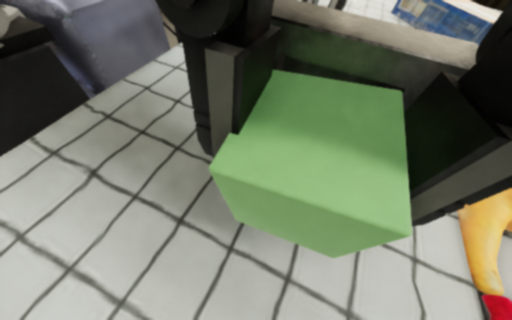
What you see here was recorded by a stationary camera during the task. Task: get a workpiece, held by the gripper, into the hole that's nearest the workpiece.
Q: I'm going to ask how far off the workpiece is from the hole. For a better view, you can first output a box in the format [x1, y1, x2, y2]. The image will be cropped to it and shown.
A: [202, 0, 512, 310]
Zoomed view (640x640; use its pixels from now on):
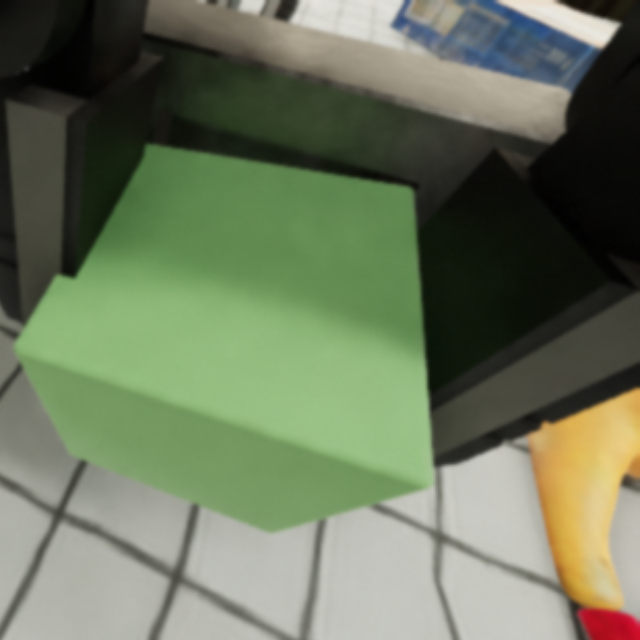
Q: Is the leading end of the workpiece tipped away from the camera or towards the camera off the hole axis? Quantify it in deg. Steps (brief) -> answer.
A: Leading end at (232, 261)
30 mm back along its center line: (186, 423)
If it were straight, that would be at (192, 419)
The difference has a component of 6.6 px away from the camera
At about 3.35 px/mm, that's 6.6 / 3.35 = 2.0 mm
Its back end leans asin(2.0 / 30) = 4° that way, so its leading end points towards the camera
Final answer: towards, 4°
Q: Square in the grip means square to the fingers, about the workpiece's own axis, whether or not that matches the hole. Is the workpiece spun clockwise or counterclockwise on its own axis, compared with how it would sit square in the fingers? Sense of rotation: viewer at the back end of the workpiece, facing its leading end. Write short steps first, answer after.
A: Across its leading end, its midline runs from (135, 239) to (342, 286)
Square in the fingers, that would run from (136, 229) to (334, 295)
So it's rolled about 8° counterclockwise
Final answer: counterclockwise
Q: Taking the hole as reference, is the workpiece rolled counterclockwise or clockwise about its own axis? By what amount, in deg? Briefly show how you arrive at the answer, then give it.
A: Across its leading end, its midline runs from (135, 239) to (342, 286)
Matched to the hole, that would run from (136, 229) to (334, 295)
So it's rolled about 7° counterclockwise
Final answer: counterclockwise, 7°
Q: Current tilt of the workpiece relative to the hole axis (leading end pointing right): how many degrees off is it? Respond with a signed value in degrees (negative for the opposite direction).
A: +1
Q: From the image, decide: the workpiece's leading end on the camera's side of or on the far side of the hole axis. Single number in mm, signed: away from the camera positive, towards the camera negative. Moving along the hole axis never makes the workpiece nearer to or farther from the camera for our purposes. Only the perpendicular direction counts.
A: -3.9
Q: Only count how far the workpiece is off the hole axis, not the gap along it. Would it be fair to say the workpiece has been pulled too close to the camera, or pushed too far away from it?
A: pulled
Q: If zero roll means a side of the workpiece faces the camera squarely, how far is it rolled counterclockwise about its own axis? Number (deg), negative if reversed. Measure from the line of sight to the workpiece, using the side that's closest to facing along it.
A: -1
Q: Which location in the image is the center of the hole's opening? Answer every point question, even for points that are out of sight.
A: (233, 249)
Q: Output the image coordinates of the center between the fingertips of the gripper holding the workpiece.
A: (204, 351)
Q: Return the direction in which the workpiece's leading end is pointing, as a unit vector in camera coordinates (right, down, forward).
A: [0.36, -0.79, 0.50]
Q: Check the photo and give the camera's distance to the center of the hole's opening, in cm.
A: 7.6 cm
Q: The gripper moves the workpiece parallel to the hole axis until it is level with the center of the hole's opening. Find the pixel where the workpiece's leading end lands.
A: (239, 233)
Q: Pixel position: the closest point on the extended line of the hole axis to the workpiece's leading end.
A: (226, 277)
